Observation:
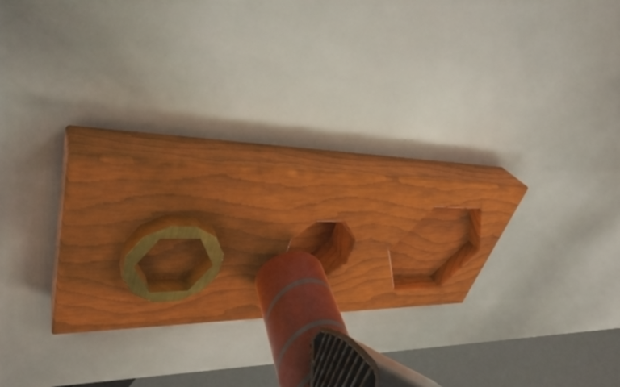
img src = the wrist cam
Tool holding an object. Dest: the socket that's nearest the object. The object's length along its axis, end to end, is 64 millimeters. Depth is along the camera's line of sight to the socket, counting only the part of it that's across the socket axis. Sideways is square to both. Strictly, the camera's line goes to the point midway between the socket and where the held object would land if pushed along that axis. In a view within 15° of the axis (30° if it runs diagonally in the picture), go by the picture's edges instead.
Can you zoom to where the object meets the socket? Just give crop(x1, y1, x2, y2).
crop(140, 110, 400, 370)
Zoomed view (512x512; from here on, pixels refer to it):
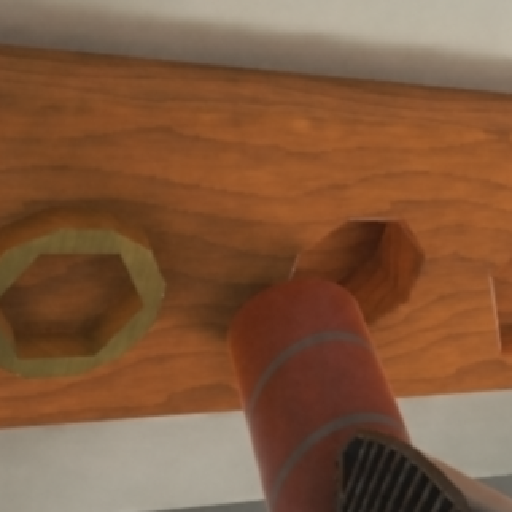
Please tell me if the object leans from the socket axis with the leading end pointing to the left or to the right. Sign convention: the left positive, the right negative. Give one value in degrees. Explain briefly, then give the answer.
Leading end at [293, 325]
20 mm back along its center line: [320, 412]
If it were straight, that would be at [336, 407]
The difference has a component of 16.2 px to the left
At about 6.21 px/mm, that's 16.2 / 6.21 = 2.6 mm
Its back end leans asin(2.6 / 20) = 7° that way, so its leading end points to the right
=> -7
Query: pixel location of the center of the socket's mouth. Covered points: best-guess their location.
[354, 279]
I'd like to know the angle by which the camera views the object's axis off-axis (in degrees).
47
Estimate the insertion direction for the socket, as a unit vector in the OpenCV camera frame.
[-0.38, -0.54, 0.75]
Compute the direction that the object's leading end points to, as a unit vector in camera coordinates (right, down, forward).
[-0.25, -0.58, 0.77]
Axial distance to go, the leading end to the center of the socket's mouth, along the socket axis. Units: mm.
6.1 mm
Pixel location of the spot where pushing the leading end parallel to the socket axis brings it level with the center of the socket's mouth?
[281, 303]
